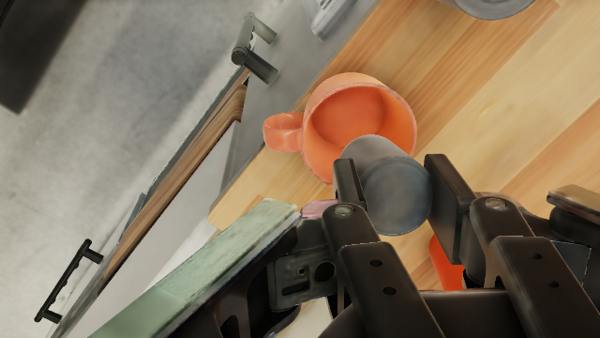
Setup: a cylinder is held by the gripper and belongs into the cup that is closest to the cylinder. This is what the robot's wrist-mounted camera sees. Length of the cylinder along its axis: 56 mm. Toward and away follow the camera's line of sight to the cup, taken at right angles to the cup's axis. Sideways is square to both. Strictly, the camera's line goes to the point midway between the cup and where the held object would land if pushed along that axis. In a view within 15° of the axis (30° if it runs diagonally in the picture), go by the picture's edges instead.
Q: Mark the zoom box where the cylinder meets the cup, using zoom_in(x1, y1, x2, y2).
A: zoom_in(240, 40, 520, 320)
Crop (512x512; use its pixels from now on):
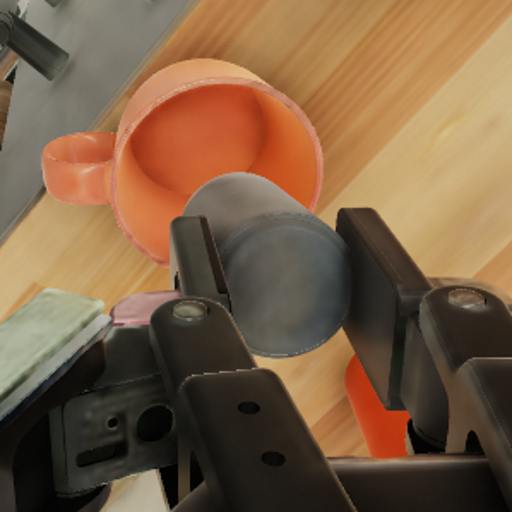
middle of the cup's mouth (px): (216, 182)
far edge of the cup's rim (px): (249, 263)
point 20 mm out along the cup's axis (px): (229, 214)
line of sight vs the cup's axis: 25°
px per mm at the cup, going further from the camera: 3.4
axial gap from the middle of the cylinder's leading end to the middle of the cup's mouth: 0.0294 m
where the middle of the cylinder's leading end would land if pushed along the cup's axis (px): (217, 181)
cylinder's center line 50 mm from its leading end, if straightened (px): (284, 348)

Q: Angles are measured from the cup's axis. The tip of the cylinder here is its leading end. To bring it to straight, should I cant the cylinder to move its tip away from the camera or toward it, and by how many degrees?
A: Tip toward the camera, 15°

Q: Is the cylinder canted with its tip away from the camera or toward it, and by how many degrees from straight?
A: Tip away from the camera, 15°
